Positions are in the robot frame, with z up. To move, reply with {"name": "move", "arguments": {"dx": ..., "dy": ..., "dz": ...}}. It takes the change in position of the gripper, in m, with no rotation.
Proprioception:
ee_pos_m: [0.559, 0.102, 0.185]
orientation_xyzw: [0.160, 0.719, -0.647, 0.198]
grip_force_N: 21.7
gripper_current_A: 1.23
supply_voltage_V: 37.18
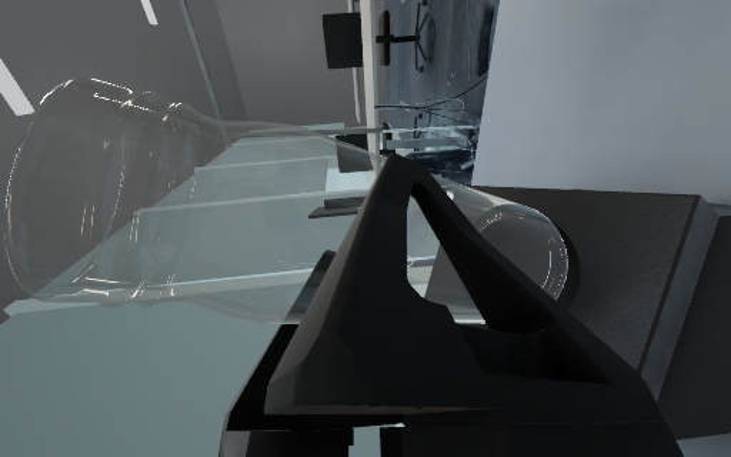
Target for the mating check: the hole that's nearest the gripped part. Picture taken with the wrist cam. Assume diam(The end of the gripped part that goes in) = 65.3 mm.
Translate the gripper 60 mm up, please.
{"name": "move", "arguments": {"dx": 0.000, "dy": 0.000, "dz": 0.060}}
